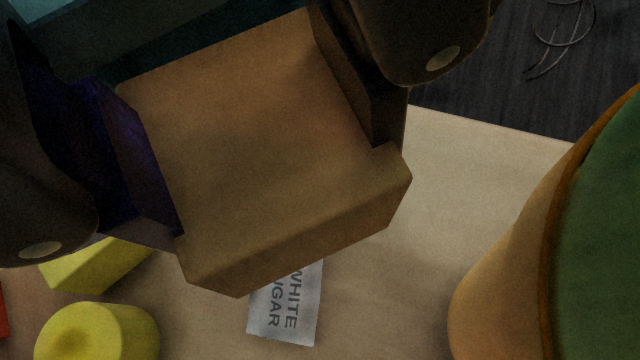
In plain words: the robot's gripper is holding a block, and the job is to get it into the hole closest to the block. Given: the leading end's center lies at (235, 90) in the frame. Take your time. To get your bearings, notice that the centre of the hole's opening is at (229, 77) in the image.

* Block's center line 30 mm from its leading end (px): (295, 218)
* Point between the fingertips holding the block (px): (282, 169)
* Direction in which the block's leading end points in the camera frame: [-0.43, -0.86, 0.29]
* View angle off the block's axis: 59°
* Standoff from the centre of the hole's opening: 3 mm
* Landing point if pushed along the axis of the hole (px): (230, 79)
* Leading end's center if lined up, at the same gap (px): (235, 88)
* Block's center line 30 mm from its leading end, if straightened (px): (297, 214)

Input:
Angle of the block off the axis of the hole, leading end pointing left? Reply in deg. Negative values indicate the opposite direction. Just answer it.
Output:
-1

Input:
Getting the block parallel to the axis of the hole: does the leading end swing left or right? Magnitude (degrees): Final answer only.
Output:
Left, 1°

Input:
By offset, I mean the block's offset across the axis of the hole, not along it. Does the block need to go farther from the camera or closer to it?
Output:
Closer to the camera, by 1 mm.

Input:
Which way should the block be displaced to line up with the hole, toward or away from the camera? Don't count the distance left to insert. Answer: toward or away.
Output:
toward

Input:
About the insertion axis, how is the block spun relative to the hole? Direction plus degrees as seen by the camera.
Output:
CW 5°

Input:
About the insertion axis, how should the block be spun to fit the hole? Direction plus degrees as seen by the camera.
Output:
CCW 5°

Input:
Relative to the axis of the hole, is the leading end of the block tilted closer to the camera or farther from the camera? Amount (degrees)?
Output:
Closer, 2°

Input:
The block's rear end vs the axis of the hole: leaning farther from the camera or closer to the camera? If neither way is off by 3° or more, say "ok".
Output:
ok

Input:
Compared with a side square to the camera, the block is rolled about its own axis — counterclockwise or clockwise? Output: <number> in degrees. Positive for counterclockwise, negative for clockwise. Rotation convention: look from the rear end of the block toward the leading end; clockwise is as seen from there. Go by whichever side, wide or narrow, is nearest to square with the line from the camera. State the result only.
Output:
-1

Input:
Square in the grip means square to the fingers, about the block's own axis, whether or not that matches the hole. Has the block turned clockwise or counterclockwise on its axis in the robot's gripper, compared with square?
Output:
Clockwise
